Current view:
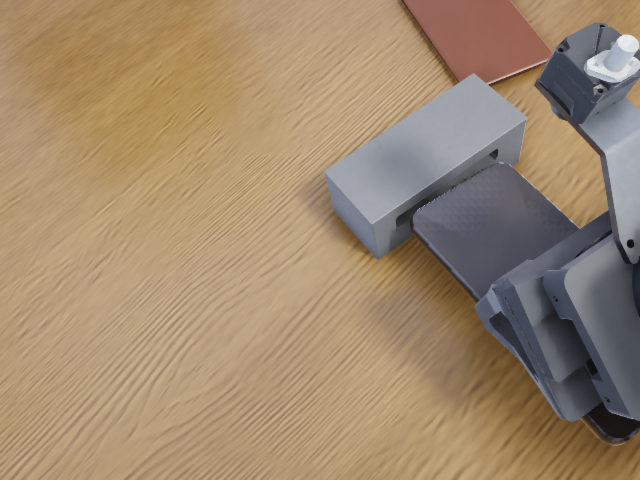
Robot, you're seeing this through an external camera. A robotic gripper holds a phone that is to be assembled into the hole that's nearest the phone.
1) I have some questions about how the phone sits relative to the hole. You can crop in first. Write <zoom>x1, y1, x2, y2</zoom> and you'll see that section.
<zoom>320, 70, 550, 300</zoom>
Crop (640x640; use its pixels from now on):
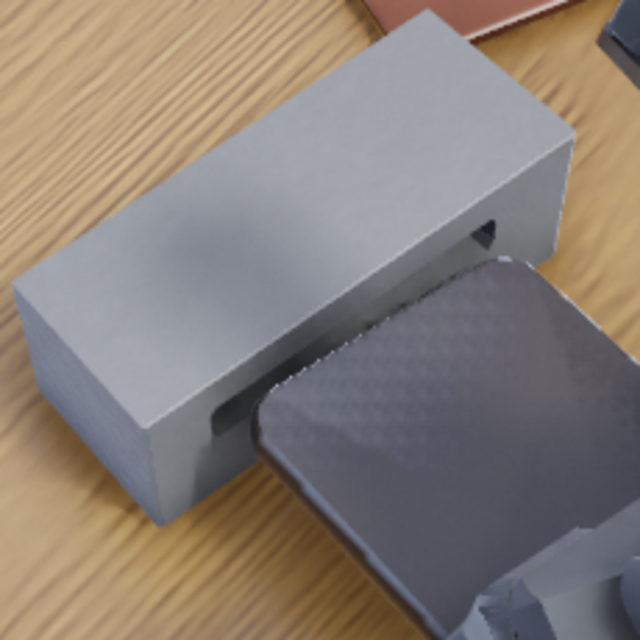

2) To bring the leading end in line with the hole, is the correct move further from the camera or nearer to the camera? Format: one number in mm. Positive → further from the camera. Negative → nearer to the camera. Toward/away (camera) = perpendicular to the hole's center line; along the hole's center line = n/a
+5.0

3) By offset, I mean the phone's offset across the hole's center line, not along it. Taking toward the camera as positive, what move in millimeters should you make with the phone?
-5.0 mm

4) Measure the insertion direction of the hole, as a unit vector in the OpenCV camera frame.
[-0.56, -0.67, 0.48]

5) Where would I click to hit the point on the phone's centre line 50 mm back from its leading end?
(538, 500)

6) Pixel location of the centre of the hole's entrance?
(355, 327)

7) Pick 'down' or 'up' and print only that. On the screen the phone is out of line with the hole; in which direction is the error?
up

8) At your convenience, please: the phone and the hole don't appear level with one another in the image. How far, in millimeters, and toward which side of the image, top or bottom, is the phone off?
Toward the top, 1.5 mm

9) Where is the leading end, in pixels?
(372, 334)

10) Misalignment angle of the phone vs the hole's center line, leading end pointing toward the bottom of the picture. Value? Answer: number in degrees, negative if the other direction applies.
-1

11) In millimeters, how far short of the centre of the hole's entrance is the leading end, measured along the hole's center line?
6.2 mm

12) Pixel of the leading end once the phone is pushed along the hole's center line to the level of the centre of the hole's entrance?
(353, 315)

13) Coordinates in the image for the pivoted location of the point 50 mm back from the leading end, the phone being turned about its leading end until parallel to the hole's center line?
(540, 498)

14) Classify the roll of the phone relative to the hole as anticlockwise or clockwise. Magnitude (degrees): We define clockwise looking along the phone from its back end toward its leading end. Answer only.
clockwise, 6 deg

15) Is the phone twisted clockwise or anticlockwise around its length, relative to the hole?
clockwise

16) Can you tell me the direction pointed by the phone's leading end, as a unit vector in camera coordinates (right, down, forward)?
[-0.55, -0.69, 0.47]

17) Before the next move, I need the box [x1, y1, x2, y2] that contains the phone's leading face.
[246, 256, 494, 415]
